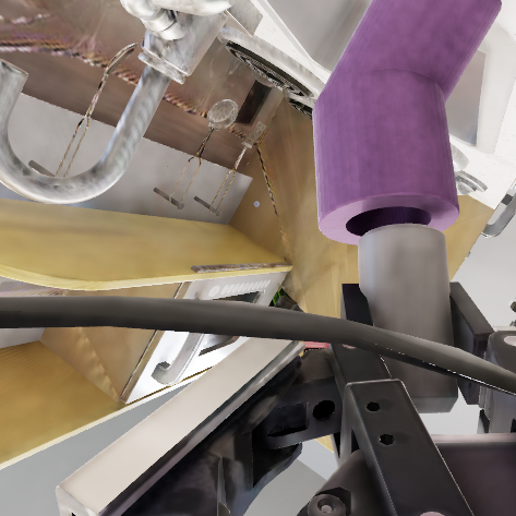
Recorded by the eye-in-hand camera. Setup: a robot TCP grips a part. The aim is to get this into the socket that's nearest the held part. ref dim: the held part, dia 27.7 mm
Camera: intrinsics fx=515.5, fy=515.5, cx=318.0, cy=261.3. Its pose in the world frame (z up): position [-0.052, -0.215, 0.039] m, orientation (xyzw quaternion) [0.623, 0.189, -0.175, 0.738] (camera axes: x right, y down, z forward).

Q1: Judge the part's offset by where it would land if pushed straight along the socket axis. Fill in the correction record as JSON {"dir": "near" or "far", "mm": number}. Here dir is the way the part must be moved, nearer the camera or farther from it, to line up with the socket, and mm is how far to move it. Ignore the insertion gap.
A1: {"dir": "far", "mm": 5.6}
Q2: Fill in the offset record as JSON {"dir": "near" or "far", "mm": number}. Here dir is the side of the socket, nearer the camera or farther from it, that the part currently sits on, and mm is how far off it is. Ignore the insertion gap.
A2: {"dir": "near", "mm": 5.6}
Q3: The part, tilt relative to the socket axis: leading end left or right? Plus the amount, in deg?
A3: right, 2°
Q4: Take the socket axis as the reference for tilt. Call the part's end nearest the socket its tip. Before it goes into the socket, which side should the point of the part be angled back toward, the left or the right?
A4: It should be angled back toward the left.
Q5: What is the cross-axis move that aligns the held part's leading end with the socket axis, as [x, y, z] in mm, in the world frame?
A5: [-1.0, -5.4, 3.8]
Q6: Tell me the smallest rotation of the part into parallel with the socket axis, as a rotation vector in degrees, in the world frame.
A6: [-2, 2, 0]
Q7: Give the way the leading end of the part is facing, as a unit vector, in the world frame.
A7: [-0.47, -0.42, -0.78]
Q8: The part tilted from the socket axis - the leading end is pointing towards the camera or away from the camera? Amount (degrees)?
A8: towards, 1°
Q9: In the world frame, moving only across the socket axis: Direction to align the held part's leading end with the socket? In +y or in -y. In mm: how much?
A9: -y, 5.4 mm
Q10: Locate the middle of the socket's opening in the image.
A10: (388, 223)
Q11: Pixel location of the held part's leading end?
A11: (400, 235)
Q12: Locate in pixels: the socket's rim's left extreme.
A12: (345, 228)
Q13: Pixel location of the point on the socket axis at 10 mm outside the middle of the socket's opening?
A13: (390, 251)
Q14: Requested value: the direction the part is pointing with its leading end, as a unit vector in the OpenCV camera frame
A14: [-0.01, -0.96, 0.26]
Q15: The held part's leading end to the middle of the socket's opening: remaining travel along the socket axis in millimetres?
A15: 6.7 mm
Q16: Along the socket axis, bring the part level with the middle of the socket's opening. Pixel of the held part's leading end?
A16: (398, 216)
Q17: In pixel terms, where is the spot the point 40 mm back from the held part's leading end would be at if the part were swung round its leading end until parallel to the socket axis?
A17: (413, 362)
